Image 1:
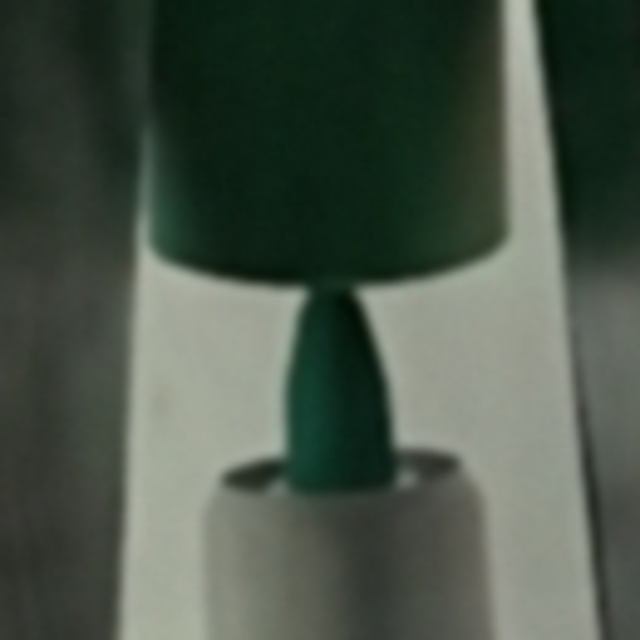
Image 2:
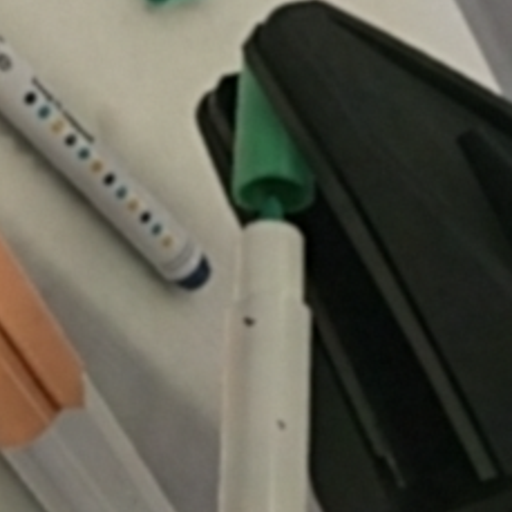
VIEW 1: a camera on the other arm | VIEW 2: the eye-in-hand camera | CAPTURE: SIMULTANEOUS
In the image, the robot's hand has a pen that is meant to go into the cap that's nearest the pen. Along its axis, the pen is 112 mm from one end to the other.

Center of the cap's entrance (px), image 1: (329, 255)
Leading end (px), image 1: (329, 275)
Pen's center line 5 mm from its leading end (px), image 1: (339, 436)
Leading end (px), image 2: (271, 197)
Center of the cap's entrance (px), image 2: (272, 194)
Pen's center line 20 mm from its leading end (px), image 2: (268, 318)
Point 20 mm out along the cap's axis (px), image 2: (267, 311)
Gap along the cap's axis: 0.7 mm
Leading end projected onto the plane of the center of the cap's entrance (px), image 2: (271, 194)
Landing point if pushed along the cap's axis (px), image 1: (329, 254)
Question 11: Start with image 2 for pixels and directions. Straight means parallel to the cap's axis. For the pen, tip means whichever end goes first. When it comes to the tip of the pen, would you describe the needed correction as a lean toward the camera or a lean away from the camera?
Away
